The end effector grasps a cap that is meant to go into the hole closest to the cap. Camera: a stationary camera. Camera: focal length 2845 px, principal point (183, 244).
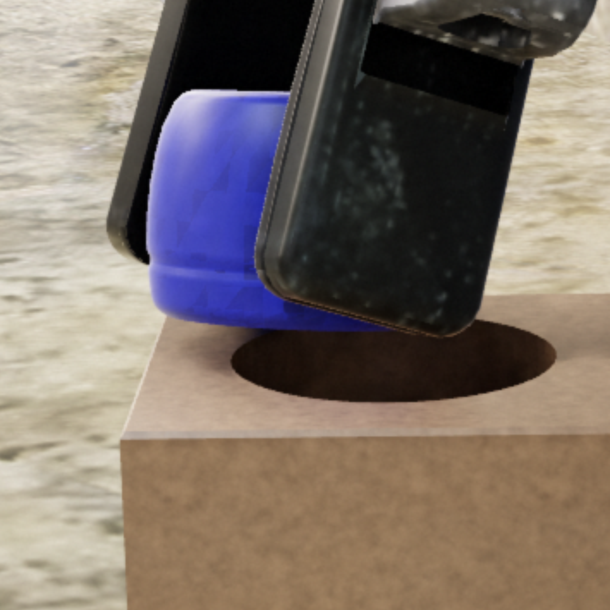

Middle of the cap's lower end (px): (301, 321)
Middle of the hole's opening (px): (392, 356)
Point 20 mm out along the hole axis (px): (388, 159)
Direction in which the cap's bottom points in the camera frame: [-0.02, 1.00, 0.08]
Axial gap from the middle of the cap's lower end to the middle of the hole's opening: 3.2 mm
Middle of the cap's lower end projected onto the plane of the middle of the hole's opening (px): (302, 351)

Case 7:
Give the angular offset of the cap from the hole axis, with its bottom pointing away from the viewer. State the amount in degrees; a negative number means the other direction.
-9

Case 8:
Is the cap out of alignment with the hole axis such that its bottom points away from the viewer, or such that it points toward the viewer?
Toward

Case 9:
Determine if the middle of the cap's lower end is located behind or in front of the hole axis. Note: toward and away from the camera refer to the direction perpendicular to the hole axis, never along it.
Behind

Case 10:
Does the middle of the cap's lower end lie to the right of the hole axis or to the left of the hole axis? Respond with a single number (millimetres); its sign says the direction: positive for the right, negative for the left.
-9.0

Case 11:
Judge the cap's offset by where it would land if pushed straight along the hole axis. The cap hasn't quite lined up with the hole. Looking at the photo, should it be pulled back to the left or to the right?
It should be pulled back to the right.
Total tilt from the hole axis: 10 degrees
